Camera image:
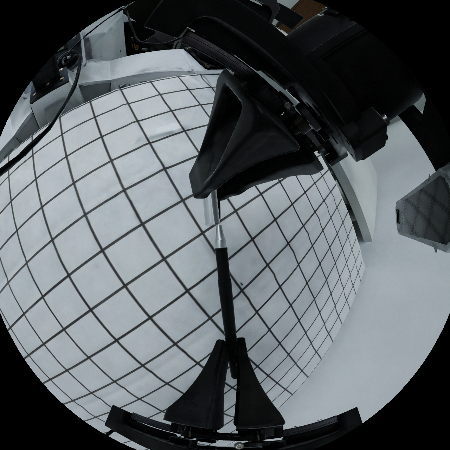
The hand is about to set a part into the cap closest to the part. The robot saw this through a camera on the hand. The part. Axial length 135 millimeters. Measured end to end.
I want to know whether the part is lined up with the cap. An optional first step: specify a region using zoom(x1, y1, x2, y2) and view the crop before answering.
zoom(150, 190, 250, 290)
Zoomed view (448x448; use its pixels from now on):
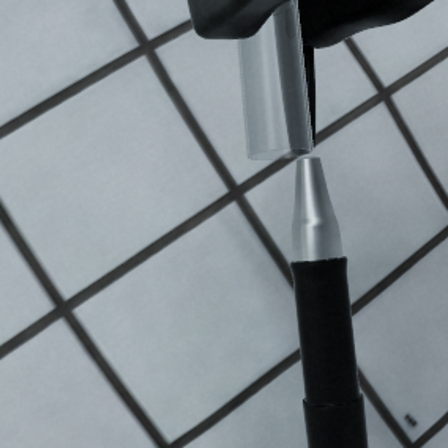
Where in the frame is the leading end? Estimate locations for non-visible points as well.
(307, 157)
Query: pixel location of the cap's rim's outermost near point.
(279, 150)
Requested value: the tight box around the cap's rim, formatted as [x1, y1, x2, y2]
[249, 149, 311, 160]
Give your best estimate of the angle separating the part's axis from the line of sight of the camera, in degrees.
86°
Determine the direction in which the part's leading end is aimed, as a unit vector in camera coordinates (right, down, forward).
[-0.10, -0.99, 0.06]
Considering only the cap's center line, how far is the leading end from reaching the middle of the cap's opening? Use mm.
0.5 mm
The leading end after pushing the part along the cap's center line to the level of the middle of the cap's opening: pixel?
(307, 154)
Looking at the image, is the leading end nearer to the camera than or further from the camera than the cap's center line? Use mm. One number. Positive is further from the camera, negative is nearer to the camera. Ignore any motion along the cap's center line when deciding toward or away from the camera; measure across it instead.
2.3
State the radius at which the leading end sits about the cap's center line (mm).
4.6 mm
